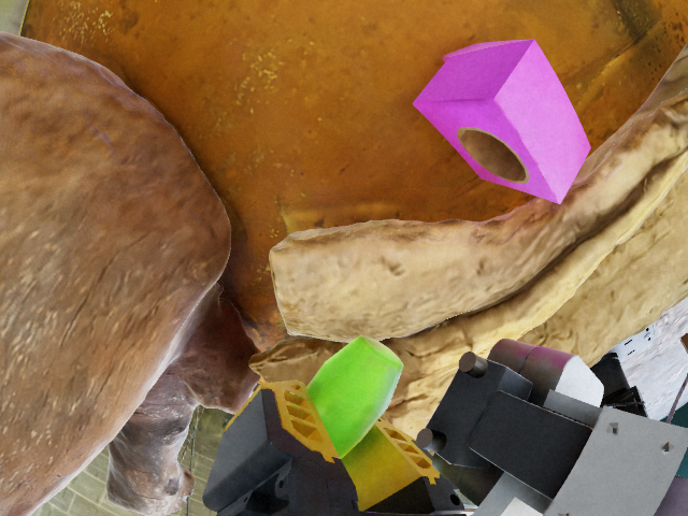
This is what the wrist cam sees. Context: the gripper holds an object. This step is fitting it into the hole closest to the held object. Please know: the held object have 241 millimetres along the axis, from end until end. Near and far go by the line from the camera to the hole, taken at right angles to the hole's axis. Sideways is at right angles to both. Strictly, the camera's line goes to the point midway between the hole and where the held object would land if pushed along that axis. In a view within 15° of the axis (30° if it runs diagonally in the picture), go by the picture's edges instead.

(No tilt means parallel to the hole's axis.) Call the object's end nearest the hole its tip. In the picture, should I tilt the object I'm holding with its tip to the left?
No

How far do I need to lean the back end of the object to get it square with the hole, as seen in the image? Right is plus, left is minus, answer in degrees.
-5.2°

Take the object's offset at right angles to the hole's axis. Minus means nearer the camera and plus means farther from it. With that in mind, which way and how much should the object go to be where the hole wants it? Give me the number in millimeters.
+17.4 mm

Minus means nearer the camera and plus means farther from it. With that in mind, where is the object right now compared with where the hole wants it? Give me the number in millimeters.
-17.4 mm

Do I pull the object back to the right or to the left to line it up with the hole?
left

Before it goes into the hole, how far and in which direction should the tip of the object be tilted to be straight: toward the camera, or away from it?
6.3° toward the camera

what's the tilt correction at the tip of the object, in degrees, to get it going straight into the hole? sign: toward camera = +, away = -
+6.3°
